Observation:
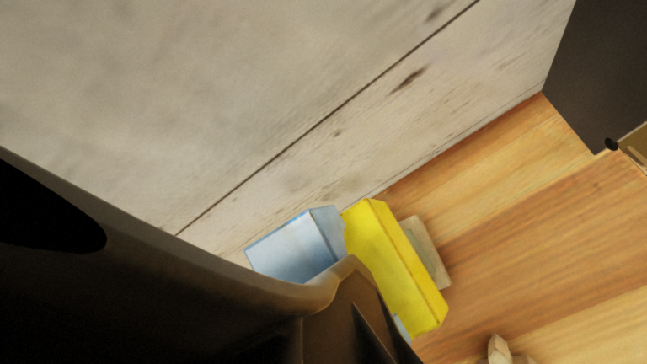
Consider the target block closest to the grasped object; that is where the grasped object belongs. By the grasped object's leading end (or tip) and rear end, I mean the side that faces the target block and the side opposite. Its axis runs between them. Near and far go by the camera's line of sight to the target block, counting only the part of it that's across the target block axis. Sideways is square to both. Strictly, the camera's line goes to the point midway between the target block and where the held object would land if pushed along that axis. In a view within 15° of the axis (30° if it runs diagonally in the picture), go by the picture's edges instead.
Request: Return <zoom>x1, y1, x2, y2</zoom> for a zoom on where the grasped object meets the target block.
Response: <zoom>220, 114, 470, 364</zoom>
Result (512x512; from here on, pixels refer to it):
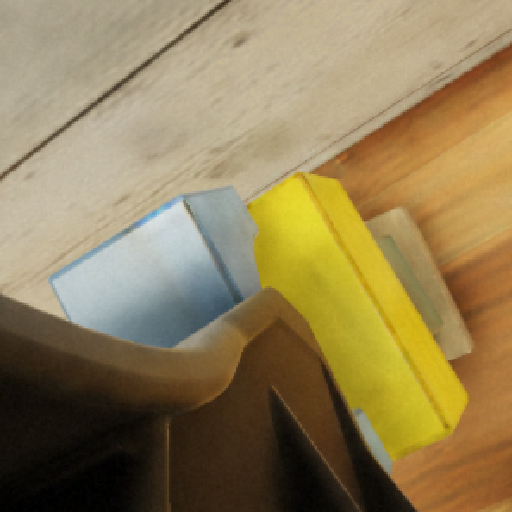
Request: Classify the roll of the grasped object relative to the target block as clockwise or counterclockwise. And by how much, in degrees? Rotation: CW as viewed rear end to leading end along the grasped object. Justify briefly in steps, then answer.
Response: Across its leading end, its midline runs from (175, 218) to (327, 493)
Matched to the target block, that would run from (171, 220) to (331, 491)
So it's rolled about 2° clockwise
Final answer: Clockwise, 2°
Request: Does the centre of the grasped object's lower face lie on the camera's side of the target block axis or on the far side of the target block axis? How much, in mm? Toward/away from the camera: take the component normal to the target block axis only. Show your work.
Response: Leading end at (248, 350), target block at (312, 324)
Gap along the axis ≈ 12.7 mm
Pushed straight on, it lands at (271, 341)
Its miss has a component of 44.1 px away from the camera
Scale that way ≈ 4.34 px/mm
Offset = 44.1 / 4.34 = 10.2 mm
Final answer: Far side, 10.2 mm
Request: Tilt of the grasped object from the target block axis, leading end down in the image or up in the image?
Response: Up
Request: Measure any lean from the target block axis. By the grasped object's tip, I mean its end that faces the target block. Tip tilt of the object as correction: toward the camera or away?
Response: As correction, the tip should be tilted 5° toward the camera.
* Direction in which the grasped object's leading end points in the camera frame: [0.32, 0.01, 0.95]
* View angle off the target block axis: 20°
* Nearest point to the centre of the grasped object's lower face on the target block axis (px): (291, 332)
